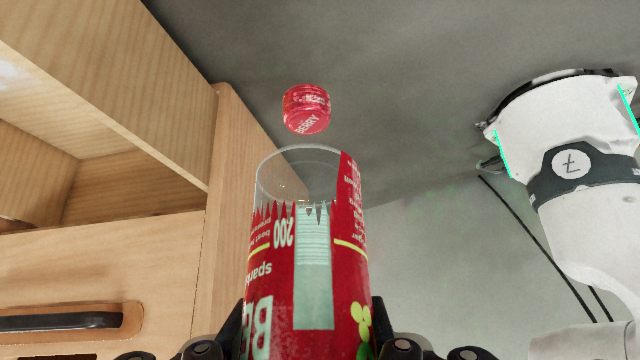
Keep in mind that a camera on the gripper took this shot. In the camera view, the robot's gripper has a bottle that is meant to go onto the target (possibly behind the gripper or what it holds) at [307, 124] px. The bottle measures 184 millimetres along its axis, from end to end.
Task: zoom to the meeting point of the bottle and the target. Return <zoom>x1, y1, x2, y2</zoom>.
<zoom>170, 70, 460, 360</zoom>
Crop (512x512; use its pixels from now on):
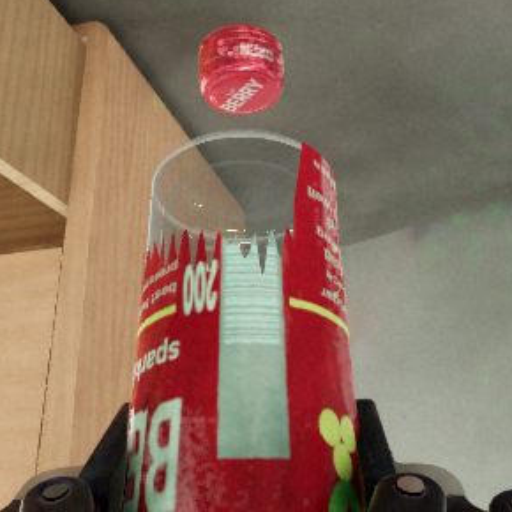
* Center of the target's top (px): (241, 96)
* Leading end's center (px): (243, 182)
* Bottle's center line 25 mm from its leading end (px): (243, 253)
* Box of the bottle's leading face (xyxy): [159, 124, 326, 227]
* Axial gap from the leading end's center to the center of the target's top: 32 mm
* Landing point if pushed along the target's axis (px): (241, 92)

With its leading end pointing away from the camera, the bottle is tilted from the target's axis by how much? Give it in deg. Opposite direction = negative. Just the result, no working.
12

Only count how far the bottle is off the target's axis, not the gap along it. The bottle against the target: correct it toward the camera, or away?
away

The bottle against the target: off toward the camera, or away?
toward the camera

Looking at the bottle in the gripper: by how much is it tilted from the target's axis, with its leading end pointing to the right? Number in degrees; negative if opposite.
1
